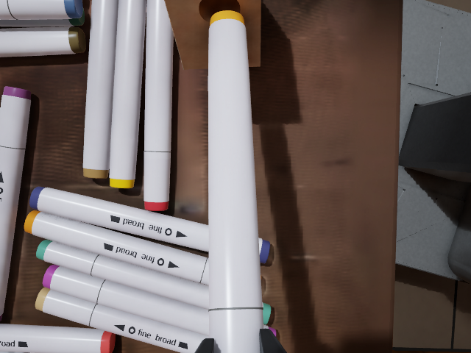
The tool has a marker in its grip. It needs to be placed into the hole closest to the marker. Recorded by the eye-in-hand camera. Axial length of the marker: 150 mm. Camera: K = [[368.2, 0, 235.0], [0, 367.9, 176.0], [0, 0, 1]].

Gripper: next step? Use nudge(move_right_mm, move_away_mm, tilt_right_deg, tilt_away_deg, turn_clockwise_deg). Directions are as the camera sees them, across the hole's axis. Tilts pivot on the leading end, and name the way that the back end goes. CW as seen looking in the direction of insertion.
nudge(-3.1, -5.2, -1, 0, 0)
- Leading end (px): [227, 21]
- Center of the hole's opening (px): [219, 9]
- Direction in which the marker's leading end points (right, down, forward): [-0.03, -0.92, 0.39]
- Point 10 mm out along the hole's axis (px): [219, 28]

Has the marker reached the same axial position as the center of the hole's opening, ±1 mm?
Yes
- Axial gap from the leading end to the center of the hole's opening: 0.7 mm
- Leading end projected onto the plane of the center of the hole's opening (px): [227, 19]
